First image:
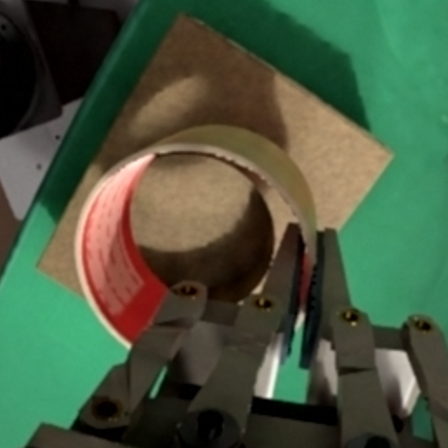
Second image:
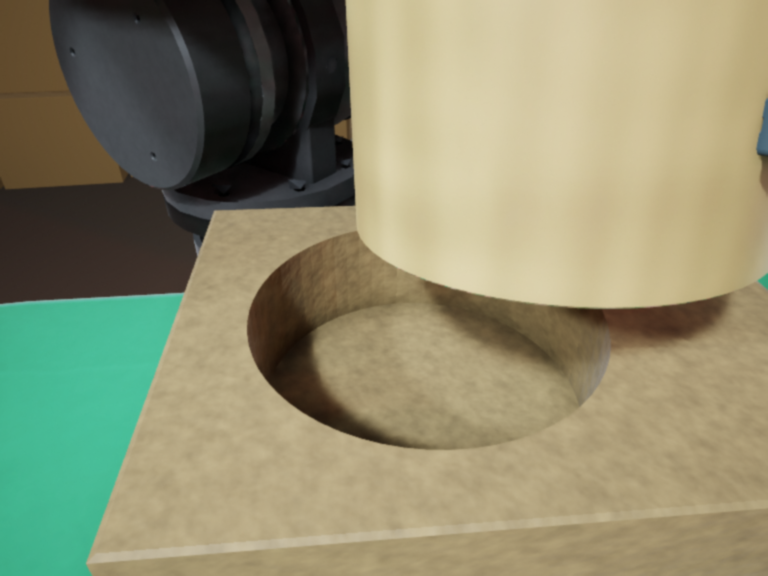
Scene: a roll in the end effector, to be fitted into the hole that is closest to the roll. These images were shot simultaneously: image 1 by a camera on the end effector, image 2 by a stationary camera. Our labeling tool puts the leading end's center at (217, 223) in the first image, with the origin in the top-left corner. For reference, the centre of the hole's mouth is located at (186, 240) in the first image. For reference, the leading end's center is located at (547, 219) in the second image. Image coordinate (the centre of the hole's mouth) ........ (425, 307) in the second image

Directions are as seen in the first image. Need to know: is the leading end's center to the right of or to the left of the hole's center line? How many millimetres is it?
12.0 mm right

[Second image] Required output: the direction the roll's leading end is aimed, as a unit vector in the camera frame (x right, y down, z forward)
[0.02, 0.90, 0.44]

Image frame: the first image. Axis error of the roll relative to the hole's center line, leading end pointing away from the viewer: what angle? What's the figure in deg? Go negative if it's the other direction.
2

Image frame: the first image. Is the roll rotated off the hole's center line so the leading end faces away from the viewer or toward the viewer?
away

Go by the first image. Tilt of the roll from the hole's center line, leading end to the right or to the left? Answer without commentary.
right

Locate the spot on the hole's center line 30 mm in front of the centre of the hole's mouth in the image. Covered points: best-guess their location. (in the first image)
(178, 269)

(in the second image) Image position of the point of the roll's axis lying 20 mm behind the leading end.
(558, 122)

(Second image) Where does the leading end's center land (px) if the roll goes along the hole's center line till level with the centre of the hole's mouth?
(529, 311)

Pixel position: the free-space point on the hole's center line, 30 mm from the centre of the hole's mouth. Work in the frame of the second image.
(433, 191)

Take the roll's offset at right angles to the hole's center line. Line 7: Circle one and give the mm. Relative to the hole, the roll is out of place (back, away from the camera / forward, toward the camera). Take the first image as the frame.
Forward, toward the camera, 21.5 mm

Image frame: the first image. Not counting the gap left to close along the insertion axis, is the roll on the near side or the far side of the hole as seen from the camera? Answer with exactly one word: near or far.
near

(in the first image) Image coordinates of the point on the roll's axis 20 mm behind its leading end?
(207, 239)

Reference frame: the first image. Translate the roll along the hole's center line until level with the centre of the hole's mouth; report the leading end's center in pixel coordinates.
(220, 204)
